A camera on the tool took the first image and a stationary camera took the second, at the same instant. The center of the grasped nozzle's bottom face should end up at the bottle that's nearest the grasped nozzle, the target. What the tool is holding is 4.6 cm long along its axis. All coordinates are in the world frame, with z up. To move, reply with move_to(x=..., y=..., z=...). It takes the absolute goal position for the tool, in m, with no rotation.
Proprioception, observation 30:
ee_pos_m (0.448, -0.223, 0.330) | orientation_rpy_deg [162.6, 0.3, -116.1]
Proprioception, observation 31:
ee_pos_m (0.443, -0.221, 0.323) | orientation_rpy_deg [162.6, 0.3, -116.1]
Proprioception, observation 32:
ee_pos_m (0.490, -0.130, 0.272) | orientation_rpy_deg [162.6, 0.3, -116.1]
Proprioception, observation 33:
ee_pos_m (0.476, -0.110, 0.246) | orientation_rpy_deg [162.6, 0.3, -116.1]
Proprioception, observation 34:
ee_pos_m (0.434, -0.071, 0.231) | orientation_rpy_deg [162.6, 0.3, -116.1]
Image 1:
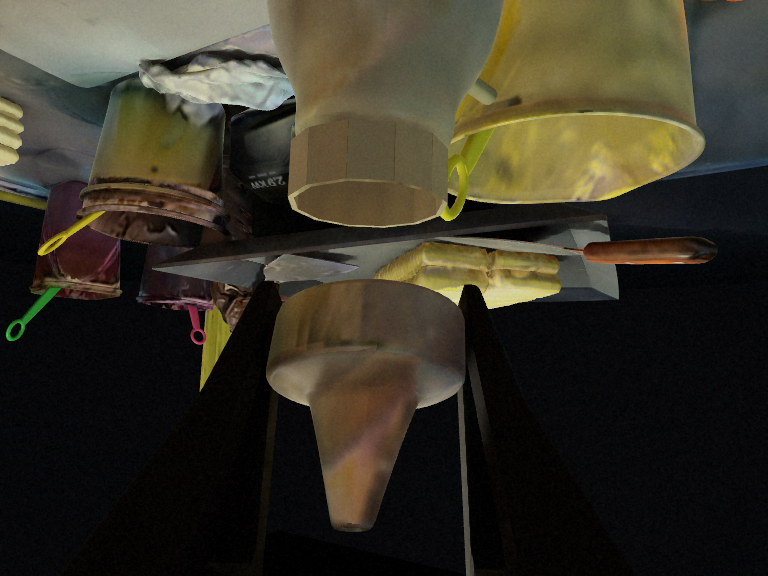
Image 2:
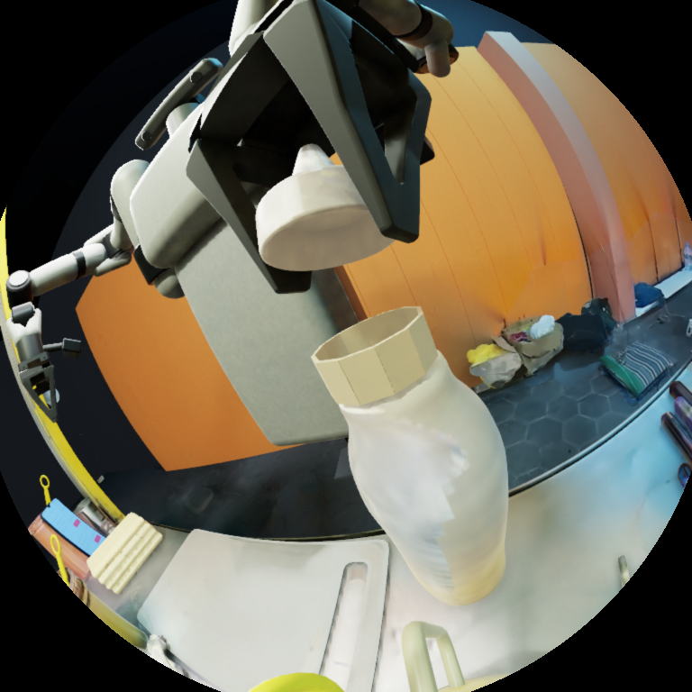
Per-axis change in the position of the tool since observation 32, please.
(-0.056, 0.059, -0.041)

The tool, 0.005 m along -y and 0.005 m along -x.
move_to(x=0.429, y=-0.076, z=0.231)
